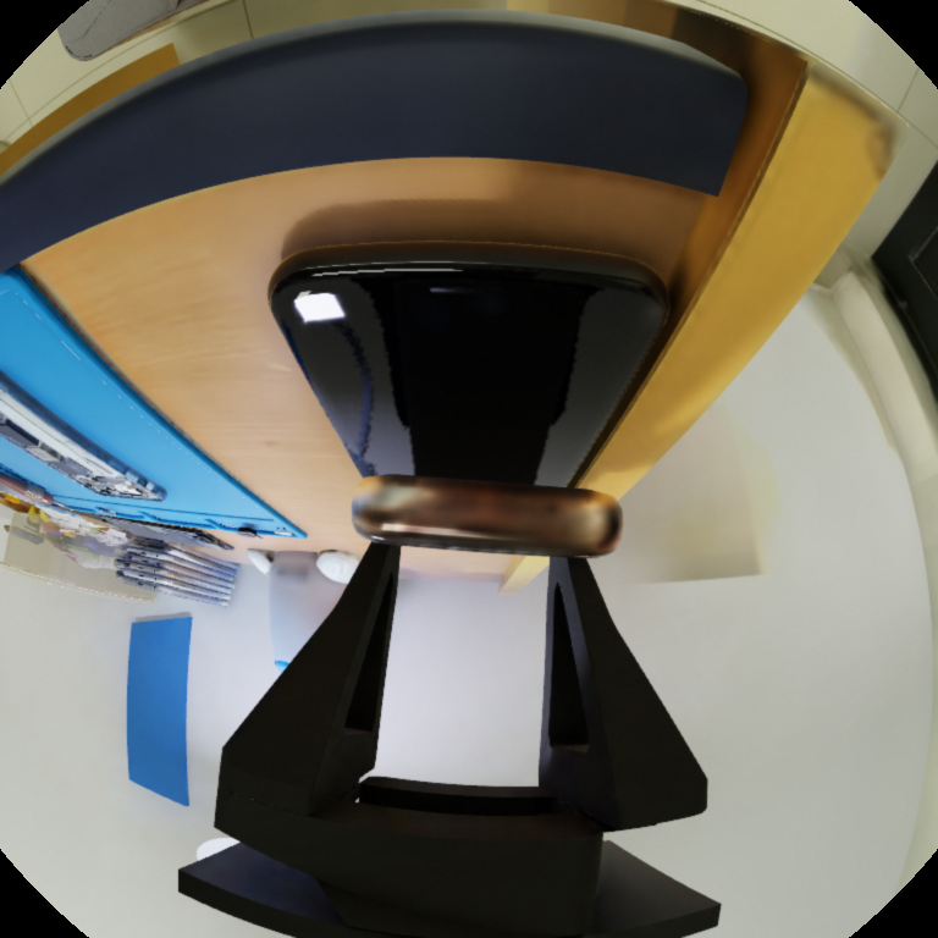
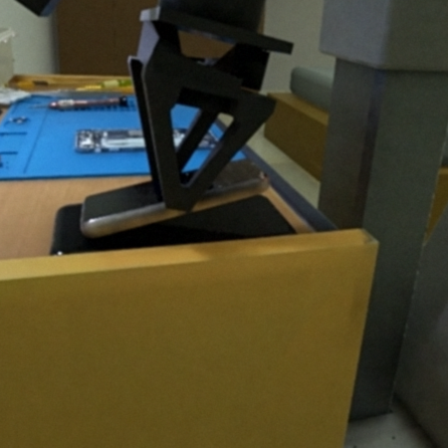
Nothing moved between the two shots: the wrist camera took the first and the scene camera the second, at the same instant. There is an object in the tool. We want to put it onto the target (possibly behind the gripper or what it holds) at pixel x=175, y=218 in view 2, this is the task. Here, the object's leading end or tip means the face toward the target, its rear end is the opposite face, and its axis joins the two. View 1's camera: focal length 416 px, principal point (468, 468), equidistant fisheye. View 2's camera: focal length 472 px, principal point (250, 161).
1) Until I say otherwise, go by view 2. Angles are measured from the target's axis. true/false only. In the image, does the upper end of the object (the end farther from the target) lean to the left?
true
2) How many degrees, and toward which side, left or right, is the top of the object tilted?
13 degrees, left
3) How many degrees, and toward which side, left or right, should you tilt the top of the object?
13 degrees, right
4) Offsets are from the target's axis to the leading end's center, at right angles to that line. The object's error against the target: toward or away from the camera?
Toward
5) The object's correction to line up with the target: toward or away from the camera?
Away
